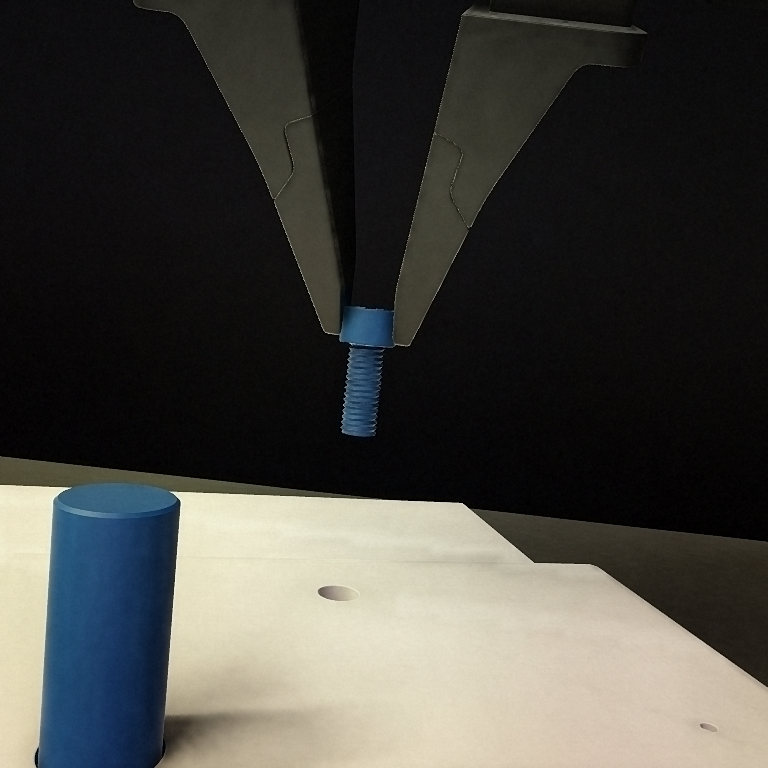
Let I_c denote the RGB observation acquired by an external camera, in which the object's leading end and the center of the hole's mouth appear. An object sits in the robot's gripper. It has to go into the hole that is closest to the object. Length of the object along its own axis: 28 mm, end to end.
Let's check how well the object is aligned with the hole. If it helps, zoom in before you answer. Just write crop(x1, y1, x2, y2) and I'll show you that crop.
crop(150, 260, 590, 700)
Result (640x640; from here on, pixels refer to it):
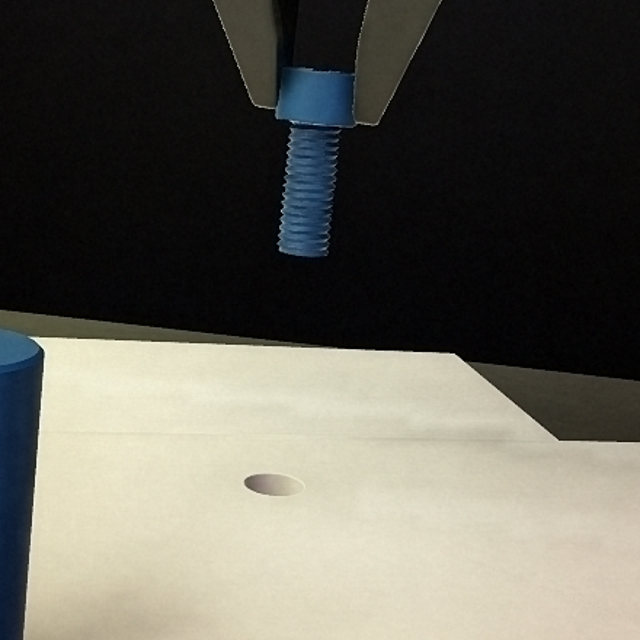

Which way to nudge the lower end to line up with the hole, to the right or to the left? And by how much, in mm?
1 mm left

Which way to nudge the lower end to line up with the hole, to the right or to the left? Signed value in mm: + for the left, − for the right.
1

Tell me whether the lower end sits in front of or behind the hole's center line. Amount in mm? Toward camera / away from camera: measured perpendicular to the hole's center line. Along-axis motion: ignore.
8 mm behind
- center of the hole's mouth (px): (274, 483)
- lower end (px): (302, 251)
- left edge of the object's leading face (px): (276, 249)
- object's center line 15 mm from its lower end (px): (312, 156)
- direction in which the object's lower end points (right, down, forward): [-0.11, 0.99, 0.10]
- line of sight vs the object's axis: 81 degrees
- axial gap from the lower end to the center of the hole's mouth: 35 mm
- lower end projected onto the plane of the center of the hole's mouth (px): (281, 465)
